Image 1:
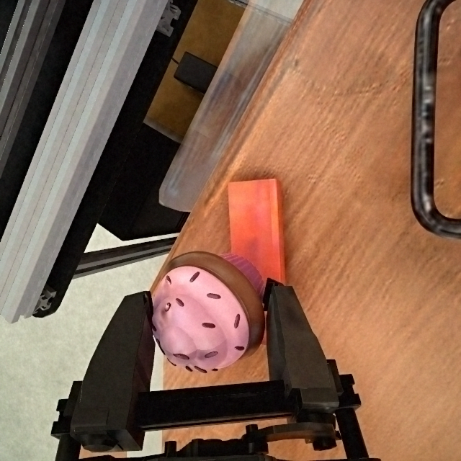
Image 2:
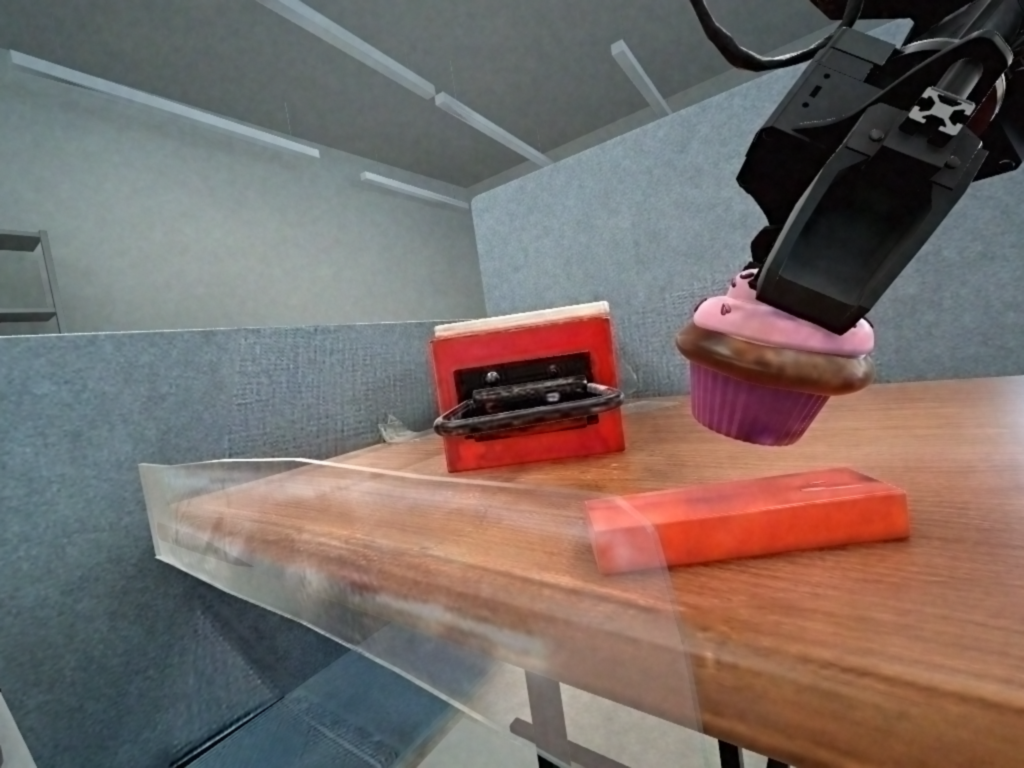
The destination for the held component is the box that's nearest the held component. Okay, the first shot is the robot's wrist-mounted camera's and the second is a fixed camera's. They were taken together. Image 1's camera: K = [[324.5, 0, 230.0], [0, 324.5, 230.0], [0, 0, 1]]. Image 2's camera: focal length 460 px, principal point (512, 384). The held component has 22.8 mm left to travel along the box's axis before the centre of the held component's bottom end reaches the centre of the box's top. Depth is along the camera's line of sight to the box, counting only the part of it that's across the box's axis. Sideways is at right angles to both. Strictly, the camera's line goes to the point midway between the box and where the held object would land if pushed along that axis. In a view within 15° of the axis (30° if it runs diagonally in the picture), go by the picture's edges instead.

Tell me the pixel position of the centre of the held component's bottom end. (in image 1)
(237, 281)

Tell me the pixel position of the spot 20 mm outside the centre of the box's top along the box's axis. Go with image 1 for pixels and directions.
(246, 270)

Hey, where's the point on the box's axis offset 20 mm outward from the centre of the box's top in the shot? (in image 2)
(721, 435)

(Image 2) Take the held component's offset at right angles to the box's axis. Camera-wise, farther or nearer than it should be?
Nearer

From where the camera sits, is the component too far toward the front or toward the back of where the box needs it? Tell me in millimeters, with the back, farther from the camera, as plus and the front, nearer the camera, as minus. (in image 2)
-2.0 mm

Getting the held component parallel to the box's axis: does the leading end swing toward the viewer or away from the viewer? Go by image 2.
toward

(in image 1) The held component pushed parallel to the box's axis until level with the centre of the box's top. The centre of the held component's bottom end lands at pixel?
(248, 272)

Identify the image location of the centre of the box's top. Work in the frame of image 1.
(255, 263)

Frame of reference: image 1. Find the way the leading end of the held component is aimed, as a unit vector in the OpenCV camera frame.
[0.49, -0.32, 0.81]

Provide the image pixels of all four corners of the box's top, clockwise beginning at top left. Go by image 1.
(226, 182), (276, 177), (284, 347), (235, 343)

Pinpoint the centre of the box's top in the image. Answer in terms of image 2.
(729, 495)

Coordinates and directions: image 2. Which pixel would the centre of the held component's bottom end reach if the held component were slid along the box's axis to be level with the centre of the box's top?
(750, 497)

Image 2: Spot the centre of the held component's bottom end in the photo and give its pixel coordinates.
(742, 426)

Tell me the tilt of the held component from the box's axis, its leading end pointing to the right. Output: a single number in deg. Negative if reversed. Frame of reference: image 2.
-19

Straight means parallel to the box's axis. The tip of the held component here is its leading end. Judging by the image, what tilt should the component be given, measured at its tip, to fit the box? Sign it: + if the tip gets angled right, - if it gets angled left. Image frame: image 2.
19°

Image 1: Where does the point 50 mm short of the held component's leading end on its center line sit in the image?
(171, 343)
